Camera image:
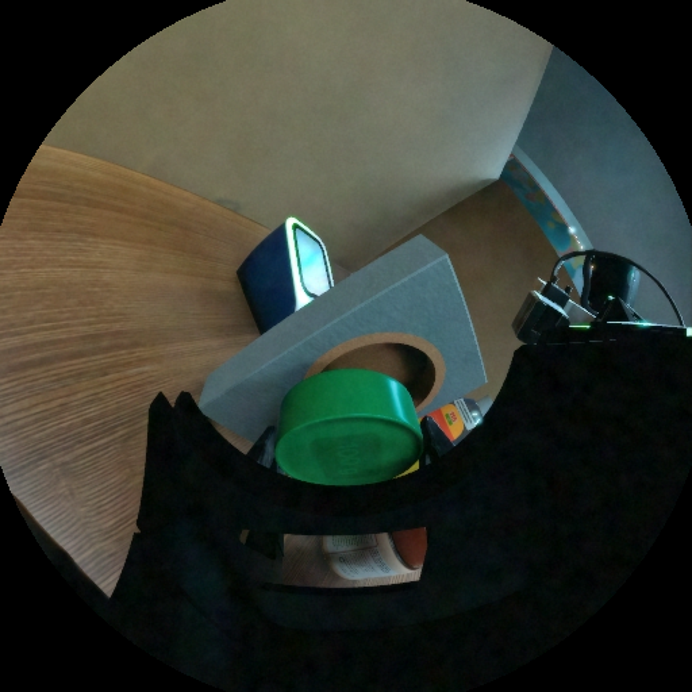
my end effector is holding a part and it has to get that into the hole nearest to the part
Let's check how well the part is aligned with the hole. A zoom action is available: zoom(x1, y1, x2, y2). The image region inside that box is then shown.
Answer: zoom(160, 160, 510, 510)
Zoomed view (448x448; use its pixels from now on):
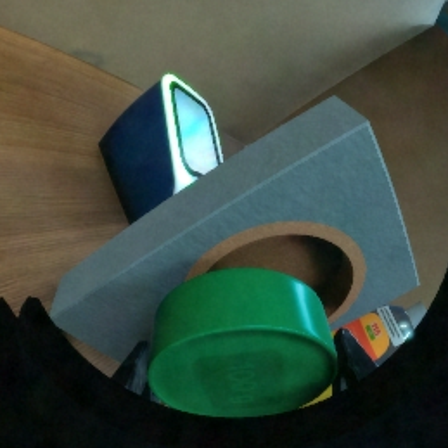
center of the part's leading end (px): [239, 332]
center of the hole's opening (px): [277, 297]
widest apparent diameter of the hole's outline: 161 px
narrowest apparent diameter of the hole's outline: 102 px
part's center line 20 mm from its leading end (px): [243, 376]
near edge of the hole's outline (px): [269, 236]
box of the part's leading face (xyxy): [153, 267, 323, 375]
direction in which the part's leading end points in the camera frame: [-0.06, -0.58, 0.81]
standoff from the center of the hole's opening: 15 mm
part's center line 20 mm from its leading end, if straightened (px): [246, 378]
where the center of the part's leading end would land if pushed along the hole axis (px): [235, 303]
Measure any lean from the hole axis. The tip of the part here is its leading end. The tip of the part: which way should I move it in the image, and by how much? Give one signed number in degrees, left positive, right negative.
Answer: 3°
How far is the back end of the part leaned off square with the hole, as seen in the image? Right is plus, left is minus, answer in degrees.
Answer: -3°
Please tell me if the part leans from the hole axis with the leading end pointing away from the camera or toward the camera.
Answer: away
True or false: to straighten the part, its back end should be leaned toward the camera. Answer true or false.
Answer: false
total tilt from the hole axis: 6°
